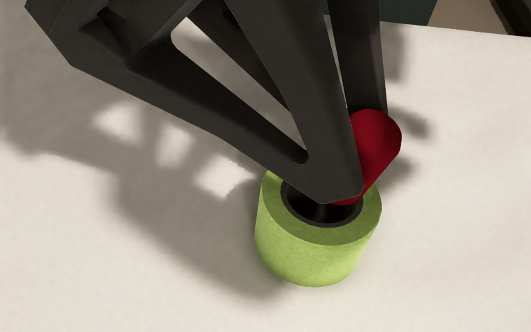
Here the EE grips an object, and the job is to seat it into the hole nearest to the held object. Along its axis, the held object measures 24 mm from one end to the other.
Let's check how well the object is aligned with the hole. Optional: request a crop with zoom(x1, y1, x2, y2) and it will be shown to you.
zoom(190, 40, 400, 250)
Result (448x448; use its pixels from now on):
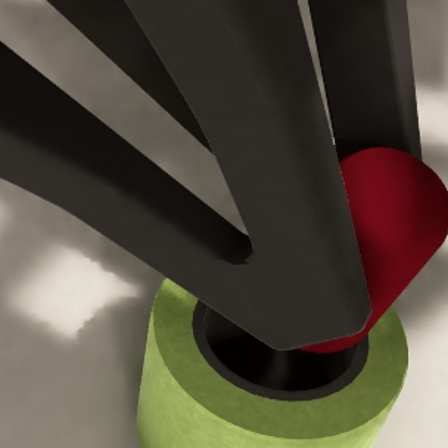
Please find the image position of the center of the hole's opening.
(280, 327)
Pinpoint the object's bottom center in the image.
(309, 297)
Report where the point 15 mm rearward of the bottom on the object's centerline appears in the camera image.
(358, 237)
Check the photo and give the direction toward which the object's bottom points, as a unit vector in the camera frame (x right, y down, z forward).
[-0.26, 0.52, 0.81]
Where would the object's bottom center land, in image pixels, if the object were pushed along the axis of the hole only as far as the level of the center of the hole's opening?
(301, 322)
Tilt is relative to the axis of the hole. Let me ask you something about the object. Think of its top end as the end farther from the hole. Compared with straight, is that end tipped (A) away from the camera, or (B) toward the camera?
B
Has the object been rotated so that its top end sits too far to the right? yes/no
yes
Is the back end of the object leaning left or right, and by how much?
Right, 12°
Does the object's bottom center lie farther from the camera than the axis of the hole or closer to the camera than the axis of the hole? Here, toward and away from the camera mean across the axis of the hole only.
farther
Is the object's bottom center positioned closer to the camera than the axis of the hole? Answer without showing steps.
no
